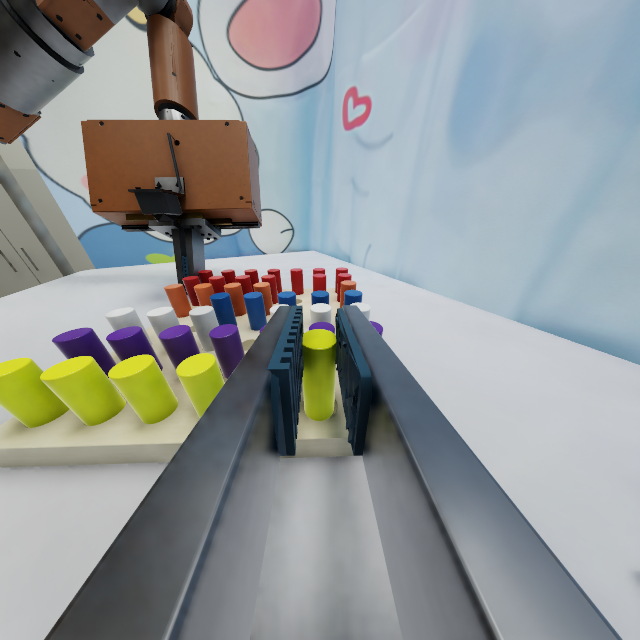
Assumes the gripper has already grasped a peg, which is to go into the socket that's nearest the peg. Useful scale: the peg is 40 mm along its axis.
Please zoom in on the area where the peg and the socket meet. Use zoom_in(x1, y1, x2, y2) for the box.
zoom_in(240, 280, 400, 440)
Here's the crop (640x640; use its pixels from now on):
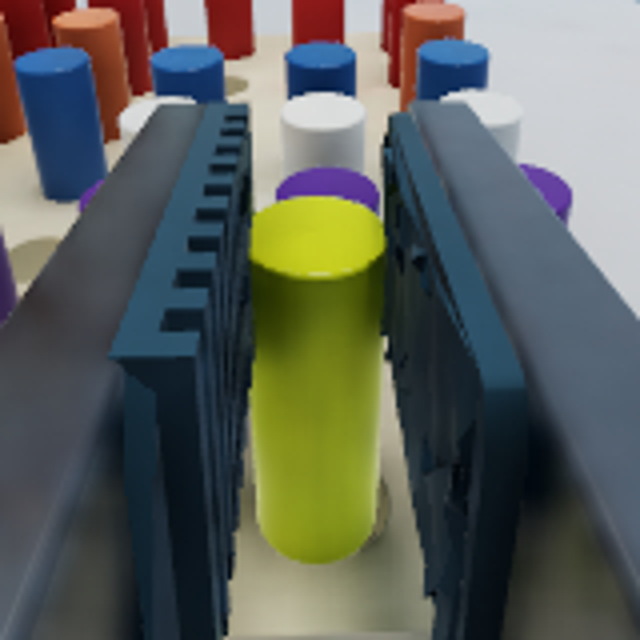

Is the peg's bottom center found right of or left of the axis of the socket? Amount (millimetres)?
Left, 1.9 mm

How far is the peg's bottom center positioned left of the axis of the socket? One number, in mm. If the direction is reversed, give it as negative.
+1.9

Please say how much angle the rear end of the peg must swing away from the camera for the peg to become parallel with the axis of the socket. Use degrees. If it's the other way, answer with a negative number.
-1

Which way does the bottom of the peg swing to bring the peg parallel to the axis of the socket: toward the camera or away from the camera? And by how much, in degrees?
Away, 1 deg

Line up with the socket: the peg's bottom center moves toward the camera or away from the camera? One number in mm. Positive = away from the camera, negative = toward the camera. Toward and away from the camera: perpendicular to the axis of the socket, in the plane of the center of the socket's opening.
+1.8

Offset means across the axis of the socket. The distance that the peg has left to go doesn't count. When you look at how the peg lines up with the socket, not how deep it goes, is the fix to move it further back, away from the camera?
Yes

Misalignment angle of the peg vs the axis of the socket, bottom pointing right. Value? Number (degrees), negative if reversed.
-1

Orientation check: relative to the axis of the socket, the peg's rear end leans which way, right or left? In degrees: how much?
Right, 1 deg

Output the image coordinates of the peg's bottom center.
[316, 511]

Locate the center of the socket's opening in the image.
[332, 500]

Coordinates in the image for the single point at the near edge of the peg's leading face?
[317, 567]

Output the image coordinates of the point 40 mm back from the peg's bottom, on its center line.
[315, 233]

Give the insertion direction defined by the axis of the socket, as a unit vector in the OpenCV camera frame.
[0.01, 0.88, 0.48]

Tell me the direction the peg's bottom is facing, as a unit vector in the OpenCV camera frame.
[0.00, 0.89, 0.46]

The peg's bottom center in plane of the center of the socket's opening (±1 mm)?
Yes

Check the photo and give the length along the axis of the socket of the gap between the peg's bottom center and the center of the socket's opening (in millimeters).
0.4 mm

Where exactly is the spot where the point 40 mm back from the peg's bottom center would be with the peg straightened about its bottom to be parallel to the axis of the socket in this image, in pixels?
[310, 238]

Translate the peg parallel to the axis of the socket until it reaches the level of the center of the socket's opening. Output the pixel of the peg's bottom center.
[316, 513]
